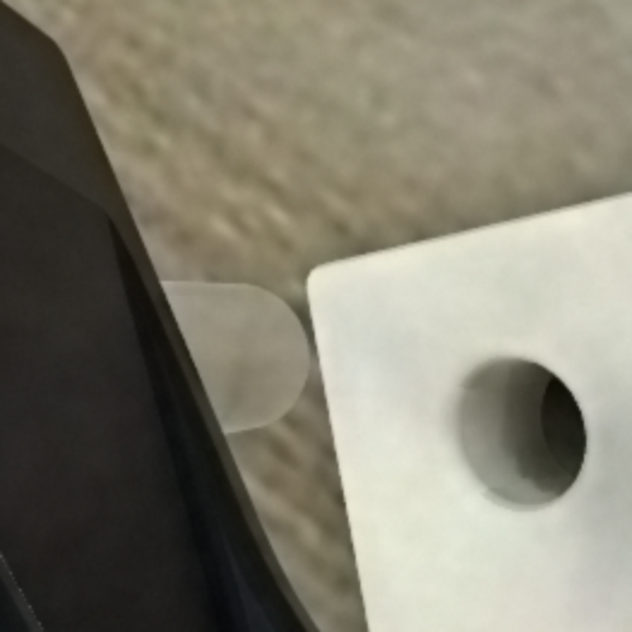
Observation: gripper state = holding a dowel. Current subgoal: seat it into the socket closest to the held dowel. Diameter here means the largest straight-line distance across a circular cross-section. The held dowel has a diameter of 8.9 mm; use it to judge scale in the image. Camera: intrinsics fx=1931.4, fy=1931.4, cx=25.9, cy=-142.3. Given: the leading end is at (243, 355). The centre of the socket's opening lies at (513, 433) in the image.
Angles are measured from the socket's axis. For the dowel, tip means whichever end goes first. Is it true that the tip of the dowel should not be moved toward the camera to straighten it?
No
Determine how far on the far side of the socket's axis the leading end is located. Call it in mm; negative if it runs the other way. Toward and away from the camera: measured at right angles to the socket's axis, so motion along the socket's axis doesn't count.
5.9
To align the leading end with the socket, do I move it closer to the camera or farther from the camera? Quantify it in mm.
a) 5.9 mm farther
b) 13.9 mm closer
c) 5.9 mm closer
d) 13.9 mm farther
c
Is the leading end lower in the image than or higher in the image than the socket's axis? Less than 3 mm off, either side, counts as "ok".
higher
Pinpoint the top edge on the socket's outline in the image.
(502, 356)
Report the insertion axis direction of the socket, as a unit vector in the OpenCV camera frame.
[0.65, 0.16, 0.74]
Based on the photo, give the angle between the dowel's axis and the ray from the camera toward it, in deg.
18
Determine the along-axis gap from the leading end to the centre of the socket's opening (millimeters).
23.1
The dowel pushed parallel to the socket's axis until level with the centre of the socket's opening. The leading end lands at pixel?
(425, 346)
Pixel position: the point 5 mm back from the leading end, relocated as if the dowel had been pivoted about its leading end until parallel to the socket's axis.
(196, 358)
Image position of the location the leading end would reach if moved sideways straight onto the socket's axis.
(335, 456)
